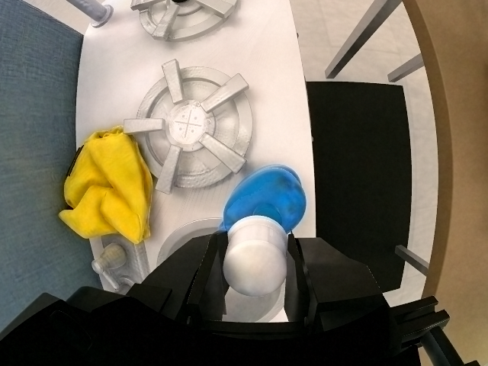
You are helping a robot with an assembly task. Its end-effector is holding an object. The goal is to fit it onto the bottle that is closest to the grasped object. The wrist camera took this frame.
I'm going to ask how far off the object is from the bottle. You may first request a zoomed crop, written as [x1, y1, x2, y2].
[200, 180, 320, 300]
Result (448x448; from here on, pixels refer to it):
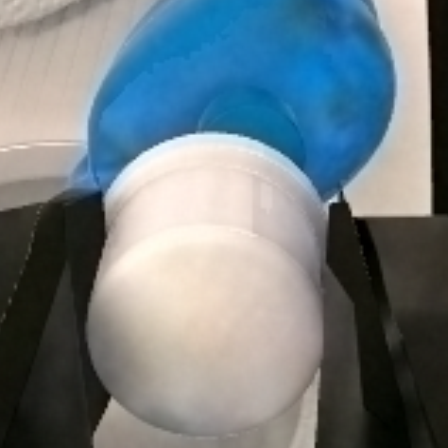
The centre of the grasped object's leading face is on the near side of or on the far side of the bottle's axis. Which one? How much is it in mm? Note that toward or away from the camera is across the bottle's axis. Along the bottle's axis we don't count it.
2.5 mm to the far side
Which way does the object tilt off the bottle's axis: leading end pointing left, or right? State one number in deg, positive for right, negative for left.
0
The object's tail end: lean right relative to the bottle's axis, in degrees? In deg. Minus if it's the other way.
0
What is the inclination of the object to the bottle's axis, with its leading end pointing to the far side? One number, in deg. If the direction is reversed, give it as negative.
2
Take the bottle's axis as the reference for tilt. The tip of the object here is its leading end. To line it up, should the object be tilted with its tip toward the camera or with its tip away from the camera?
Tilt it 2° with its tip toward the camera.
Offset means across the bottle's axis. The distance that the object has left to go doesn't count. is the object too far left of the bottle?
yes
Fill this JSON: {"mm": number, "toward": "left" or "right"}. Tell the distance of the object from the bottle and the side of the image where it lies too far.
{"mm": 4.6, "toward": "left"}
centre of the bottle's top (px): (249, 159)
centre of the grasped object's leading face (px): (212, 246)
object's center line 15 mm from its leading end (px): (208, 301)
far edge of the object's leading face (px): (212, 350)
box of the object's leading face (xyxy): [95, 131, 328, 350]
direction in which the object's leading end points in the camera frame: [0.08, -0.06, 0.99]
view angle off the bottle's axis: 16°
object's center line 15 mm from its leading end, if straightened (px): (207, 306)
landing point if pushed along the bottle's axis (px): (216, 176)
